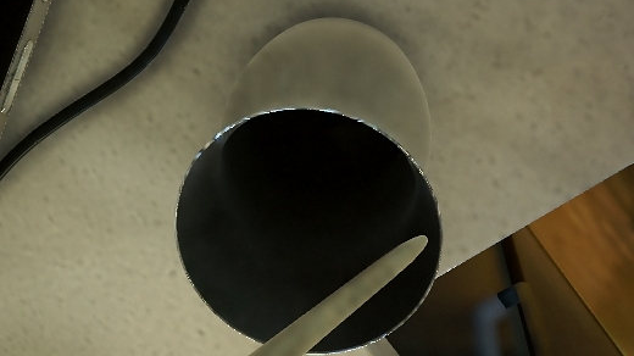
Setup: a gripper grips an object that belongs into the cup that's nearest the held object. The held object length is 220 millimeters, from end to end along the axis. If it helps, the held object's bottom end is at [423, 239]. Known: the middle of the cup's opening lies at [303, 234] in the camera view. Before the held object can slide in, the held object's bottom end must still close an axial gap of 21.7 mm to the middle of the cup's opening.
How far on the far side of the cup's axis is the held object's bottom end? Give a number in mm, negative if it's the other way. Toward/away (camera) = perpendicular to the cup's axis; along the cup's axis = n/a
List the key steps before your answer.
Leading end at [423, 239], cup at [303, 234]
Gap along the axis ≈ 21.7 mm
Pushed straight in, it lands at [420, 209]
Its miss has a component of 35.3 px closer to the camera
Scale that way ≈ 3.11 px/mm
Offset = 35.3 / 3.11 = 11.4 mm
Answer: -11.4

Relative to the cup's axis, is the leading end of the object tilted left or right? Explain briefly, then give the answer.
Leading end at [423, 239]
50 mm back along its center line: [355, 291]
If it were straight, that would be at [433, 331]
The difference has a component of 80.1 px left
At about 4.68 px/mm, that's 80.1 / 4.68 = 17.1 mm
Its back end leans asin(17.1 / 50) = 20° that way, so its leading end points right
Answer: right

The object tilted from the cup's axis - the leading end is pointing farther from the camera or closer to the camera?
farther

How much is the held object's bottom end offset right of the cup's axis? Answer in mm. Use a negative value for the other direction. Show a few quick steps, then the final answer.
Leading end at [423, 239], cup at [303, 234]
Gap along the axis ≈ 21.7 mm
Pushed straight in, it lands at [420, 209]
Its miss has a component of 115.1 px right
Scale that way ≈ 3.43 px/mm
Offset = 115.1 / 3.43 = 33.6 mm
Answer: 33.6
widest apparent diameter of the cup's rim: 265 px
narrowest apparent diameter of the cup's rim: 239 px
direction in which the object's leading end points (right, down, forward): [0.54, -0.10, 0.83]
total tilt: 21°
